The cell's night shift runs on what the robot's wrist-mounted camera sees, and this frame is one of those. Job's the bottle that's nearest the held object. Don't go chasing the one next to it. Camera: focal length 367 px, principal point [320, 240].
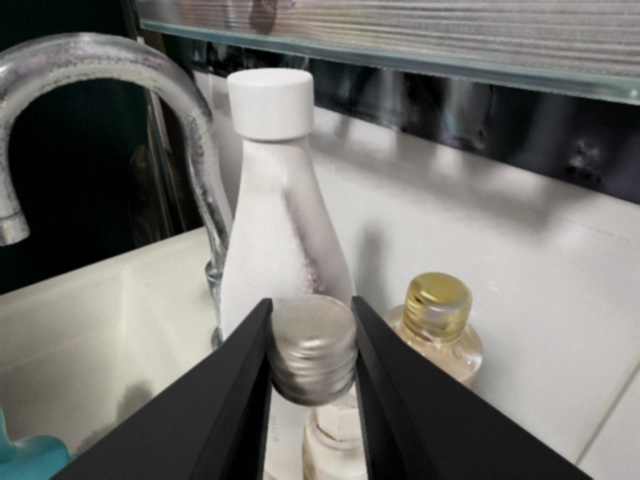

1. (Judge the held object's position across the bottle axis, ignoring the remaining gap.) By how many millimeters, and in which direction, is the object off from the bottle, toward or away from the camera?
7.0 mm toward the camera
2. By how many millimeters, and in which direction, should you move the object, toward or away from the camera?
7.0 mm away from the camera
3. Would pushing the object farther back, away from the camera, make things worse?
No
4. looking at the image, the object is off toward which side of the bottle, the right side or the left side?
the left side
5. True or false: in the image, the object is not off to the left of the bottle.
False
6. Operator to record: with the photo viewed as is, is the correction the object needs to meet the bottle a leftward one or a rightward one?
Rightward
